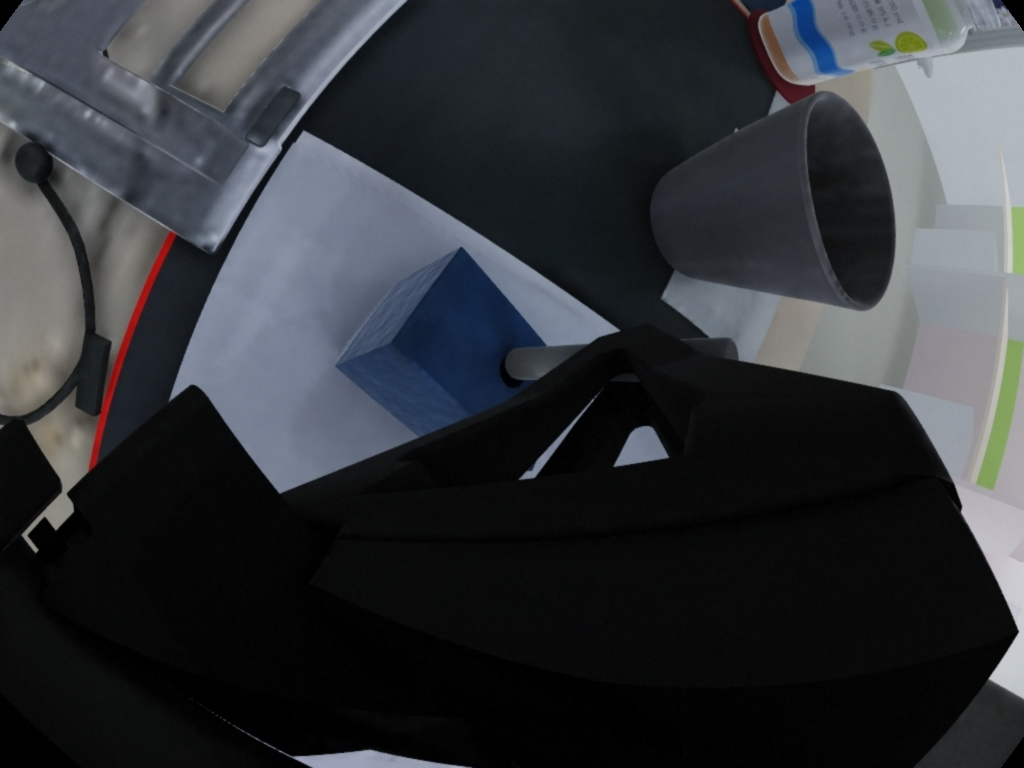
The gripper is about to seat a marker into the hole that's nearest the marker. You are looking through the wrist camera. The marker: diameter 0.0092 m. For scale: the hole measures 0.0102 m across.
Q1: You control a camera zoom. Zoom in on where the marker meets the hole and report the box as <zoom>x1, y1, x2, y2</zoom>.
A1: <zoom>480, 290, 590, 400</zoom>
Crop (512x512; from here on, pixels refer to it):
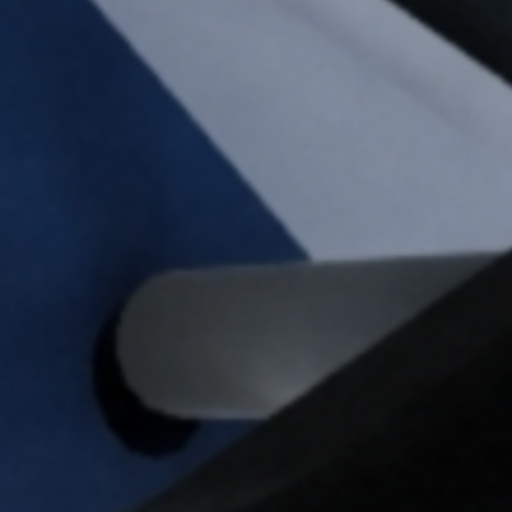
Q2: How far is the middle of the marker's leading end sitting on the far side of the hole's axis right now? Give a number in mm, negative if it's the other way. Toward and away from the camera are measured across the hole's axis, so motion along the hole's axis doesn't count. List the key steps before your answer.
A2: Leading end at [167, 343], hole at [150, 378]
Gap along the axis ≈ 0.8 mm
Pushed straight in, it lands at [157, 345]
Its miss has a component of 14.4 px away from the camera
Scale that way ≈ 10.84 px/mm
Offset = 14.4 / 10.84 = 1.3 mm
Answer: 1.3
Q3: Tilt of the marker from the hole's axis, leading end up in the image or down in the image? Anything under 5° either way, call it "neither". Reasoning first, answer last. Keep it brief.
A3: Leading end at [167, 343]
10 mm back along its center line: [276, 341]
If it were straight, that would be at [286, 318]
The difference has a component of 20.2 px down in the image
At about 16.75 px/mm, that's 20.2 / 16.75 = 1.2 mm
Its rear end leans asin(1.2 / 10) = 7° that way, so its leading end points up in the image
Answer: up
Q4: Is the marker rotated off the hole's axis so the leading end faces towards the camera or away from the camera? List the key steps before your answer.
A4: If it were straight, the marker would be seen about 47° from end-on
It's seen about 41° from end-on
Its rear end leans 47 - 41 = 6° towards the camera, so its leading end points away from the camera
Answer: away
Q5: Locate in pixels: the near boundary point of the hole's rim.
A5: [93, 390]
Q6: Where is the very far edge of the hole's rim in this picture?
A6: [202, 367]
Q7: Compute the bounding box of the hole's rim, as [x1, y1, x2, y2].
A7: [92, 300, 204, 457]
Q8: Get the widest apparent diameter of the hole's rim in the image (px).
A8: 159 px
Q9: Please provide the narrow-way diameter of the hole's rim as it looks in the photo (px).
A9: 109 px
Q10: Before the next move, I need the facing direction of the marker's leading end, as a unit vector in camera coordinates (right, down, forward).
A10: [-0.65, -0.02, 0.76]
